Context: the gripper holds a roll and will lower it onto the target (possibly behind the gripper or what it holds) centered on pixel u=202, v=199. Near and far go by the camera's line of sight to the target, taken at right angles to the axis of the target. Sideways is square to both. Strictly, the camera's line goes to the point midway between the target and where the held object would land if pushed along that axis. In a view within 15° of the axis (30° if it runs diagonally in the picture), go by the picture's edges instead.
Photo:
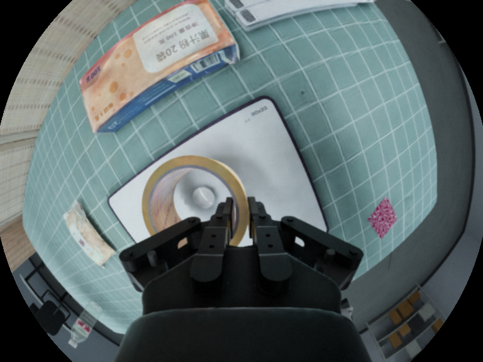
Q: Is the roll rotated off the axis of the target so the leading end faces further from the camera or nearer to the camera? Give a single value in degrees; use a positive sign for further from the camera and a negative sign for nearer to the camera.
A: 10.2
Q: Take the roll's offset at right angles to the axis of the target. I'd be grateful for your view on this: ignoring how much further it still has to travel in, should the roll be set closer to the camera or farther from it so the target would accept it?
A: farther
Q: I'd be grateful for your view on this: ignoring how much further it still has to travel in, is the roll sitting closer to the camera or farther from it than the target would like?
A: closer
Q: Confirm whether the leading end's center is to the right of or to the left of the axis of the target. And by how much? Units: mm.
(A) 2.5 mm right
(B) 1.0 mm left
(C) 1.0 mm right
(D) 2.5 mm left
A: A
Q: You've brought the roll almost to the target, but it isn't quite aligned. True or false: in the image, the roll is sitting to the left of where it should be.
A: False
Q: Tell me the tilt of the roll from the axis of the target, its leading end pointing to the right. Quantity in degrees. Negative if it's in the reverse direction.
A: 5.4
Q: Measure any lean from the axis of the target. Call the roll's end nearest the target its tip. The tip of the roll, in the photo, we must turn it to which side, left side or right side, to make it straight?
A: left
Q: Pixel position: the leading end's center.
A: (204, 200)
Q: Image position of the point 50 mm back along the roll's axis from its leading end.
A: (192, 212)
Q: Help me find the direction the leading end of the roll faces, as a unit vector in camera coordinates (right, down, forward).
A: [-0.01, -0.08, 1.00]
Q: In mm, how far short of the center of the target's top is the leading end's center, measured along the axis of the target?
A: Hard to tell from this far: probably 0 to 22 mm. A closer look would help.
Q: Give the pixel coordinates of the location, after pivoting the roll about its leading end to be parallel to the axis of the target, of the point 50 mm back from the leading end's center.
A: (192, 222)
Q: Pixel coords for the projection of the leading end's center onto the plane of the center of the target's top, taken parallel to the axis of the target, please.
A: (207, 195)
